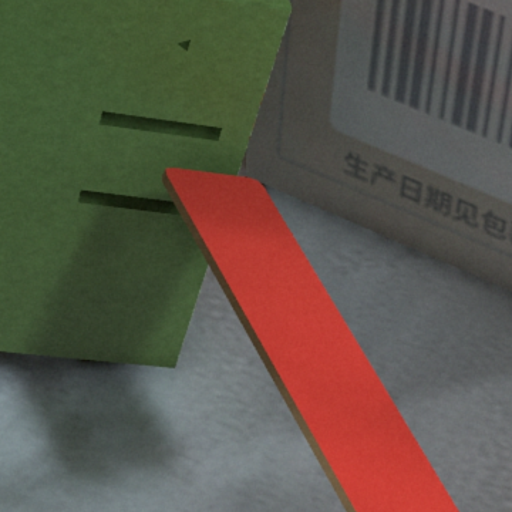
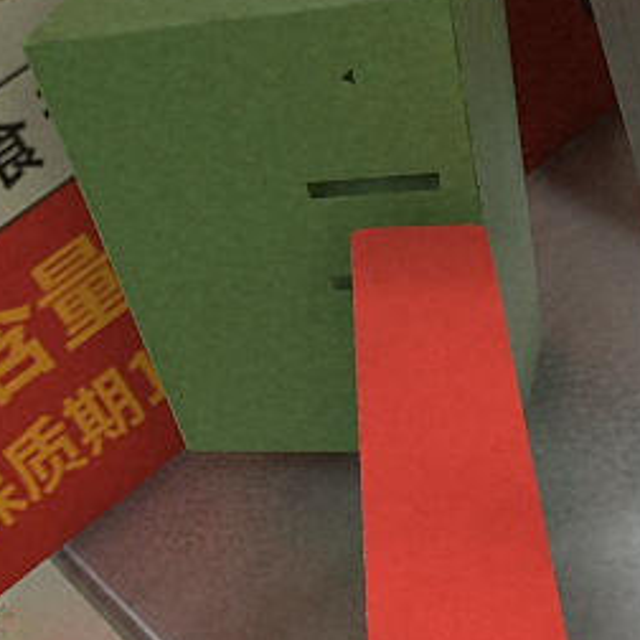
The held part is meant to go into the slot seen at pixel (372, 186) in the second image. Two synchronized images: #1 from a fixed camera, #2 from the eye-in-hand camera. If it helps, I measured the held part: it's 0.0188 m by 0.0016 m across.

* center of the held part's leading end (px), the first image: (209, 176)
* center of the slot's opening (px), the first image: (161, 126)
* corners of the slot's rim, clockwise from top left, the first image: (102, 111), (222, 128), (218, 140), (98, 124)
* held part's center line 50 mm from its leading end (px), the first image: (335, 393)
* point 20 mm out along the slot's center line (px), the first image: (175, 201)
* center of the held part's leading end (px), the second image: (418, 231)
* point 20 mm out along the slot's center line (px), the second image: (337, 264)
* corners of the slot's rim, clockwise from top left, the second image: (305, 182), (438, 172), (441, 189), (309, 198)
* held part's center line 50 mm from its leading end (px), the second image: (447, 479)
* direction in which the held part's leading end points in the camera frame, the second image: [-0.02, -0.73, 0.68]
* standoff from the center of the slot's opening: 7.7 mm
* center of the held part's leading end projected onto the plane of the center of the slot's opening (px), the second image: (429, 202)
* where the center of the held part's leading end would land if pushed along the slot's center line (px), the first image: (203, 148)
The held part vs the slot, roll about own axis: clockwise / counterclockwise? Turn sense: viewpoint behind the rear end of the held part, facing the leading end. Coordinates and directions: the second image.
clockwise
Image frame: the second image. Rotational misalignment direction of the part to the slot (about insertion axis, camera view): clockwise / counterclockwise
clockwise
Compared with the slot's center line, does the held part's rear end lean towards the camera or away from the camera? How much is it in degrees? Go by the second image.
towards, 6.1 degrees
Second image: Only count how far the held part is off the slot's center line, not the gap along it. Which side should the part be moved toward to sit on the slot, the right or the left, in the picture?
left
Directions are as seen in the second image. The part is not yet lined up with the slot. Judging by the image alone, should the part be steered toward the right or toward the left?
Toward the left
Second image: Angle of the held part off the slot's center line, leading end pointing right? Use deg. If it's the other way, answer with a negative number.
-14.2
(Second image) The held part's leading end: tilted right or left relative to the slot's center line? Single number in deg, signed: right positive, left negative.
-14.2
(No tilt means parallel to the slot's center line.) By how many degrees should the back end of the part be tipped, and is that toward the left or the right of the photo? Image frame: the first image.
13.2°, toward the left.
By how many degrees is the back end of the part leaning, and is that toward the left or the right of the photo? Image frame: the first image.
13.2°, toward the right.
